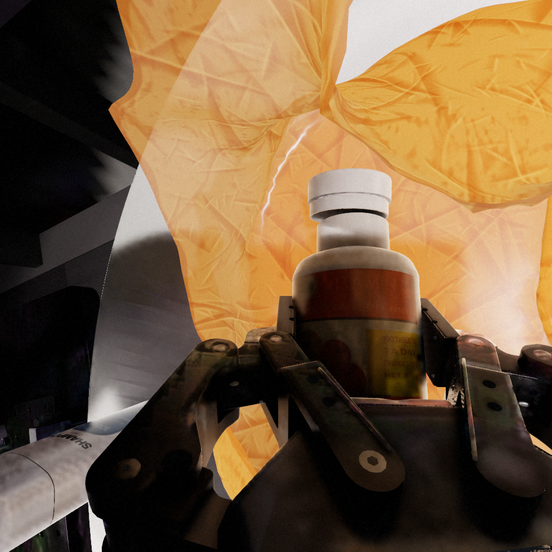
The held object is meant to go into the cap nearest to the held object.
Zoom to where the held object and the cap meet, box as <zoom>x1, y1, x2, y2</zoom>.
<zoom>230, 160, 510, 440</zoom>
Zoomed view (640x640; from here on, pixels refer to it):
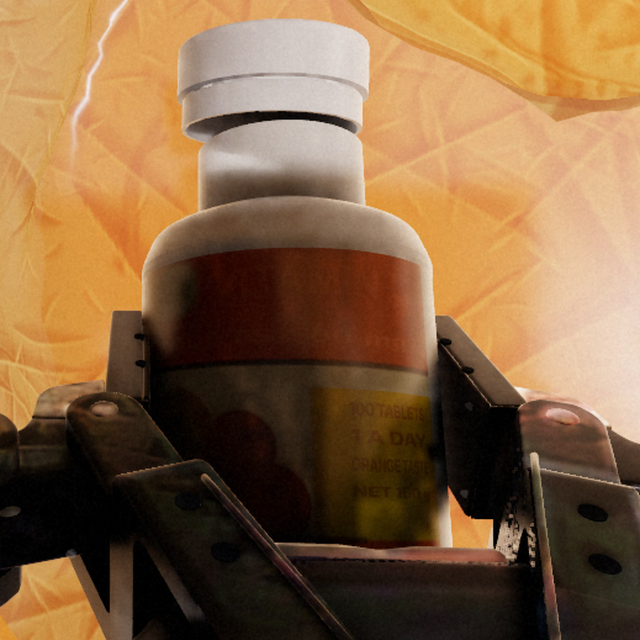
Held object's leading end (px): (278, 154)
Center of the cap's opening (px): (269, 131)
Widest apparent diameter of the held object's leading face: 164 px
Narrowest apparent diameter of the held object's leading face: 63 px
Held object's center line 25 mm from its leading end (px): (281, 272)
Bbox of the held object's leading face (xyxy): [198, 119, 361, 183]
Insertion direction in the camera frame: [0.03, -1.00, 0.05]
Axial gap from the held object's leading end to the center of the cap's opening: 5.8 mm
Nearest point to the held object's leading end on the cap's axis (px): (269, 158)
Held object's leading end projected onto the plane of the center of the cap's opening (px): (279, 126)
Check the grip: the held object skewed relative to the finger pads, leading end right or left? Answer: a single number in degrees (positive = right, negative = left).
1
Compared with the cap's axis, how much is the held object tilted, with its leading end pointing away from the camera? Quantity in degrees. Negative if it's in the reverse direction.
12
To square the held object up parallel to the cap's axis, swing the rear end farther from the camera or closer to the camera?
Farther
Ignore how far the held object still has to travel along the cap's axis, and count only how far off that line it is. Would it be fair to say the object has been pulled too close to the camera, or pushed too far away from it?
pulled
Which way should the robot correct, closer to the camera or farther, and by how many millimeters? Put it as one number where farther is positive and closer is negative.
+4.5 mm
